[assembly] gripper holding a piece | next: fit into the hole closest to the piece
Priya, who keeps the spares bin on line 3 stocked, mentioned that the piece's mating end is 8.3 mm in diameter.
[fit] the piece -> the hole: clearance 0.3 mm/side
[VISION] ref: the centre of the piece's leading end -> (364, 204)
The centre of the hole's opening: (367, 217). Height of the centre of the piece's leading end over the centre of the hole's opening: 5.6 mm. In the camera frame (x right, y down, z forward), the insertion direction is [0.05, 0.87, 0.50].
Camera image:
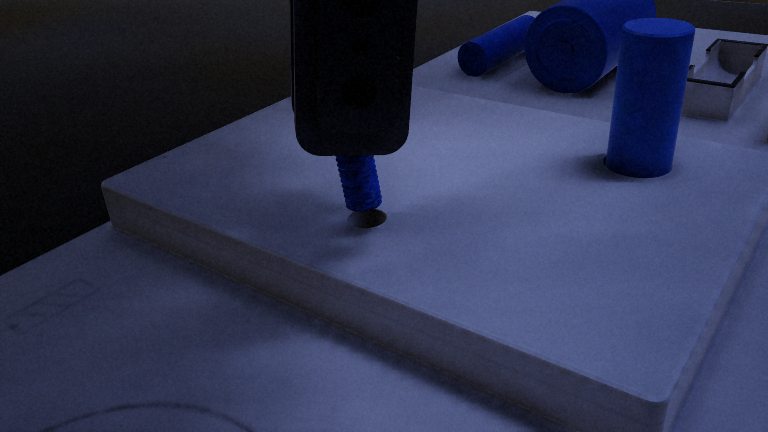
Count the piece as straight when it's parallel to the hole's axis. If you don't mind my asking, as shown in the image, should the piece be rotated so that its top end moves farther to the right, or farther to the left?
Its top end should move 6° farther to the right.
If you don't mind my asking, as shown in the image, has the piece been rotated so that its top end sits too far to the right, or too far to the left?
Its top end sits 6° too far to the left.
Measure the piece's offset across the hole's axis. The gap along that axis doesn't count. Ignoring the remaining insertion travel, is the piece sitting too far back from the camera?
No.
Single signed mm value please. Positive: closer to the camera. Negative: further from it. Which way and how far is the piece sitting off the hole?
3.6
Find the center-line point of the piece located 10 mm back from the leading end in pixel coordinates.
(356, 164)
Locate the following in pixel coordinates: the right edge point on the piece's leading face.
(382, 200)
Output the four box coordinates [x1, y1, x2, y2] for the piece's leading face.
[346, 194, 382, 213]
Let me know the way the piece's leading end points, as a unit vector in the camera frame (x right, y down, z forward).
[0.16, 0.85, 0.50]
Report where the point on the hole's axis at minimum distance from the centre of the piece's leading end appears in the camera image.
(365, 196)
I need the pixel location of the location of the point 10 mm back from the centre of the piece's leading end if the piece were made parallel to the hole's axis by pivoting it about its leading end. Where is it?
(361, 163)
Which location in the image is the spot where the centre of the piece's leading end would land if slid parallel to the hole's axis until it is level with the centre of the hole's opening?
(366, 225)
